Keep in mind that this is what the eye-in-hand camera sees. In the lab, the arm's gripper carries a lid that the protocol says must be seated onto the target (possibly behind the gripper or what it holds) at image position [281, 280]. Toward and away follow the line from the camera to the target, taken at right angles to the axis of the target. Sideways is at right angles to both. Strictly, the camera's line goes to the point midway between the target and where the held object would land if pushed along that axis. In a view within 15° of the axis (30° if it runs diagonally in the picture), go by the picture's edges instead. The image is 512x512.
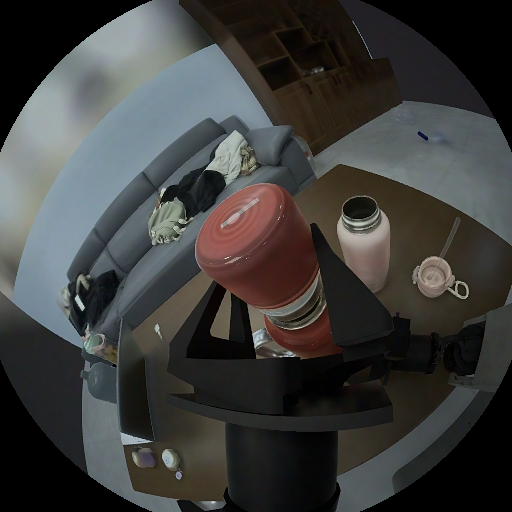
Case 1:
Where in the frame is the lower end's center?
(276, 266)

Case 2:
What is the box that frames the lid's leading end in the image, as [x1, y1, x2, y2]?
[237, 229, 321, 310]

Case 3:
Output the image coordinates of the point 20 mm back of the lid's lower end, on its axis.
(261, 249)

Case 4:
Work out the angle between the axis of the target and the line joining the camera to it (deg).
40

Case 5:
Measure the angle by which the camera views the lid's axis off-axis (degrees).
41

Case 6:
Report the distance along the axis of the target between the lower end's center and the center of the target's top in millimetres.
9 mm

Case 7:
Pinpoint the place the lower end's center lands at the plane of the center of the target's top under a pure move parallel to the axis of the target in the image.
(281, 272)

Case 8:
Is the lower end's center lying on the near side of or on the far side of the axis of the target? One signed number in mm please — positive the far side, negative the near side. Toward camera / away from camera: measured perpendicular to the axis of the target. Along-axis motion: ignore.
5

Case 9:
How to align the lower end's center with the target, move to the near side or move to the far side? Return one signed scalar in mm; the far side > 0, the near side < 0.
-5

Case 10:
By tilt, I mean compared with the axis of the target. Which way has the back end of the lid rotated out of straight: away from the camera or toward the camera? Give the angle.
Toward the camera, 3°

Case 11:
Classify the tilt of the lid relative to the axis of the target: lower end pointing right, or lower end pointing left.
right
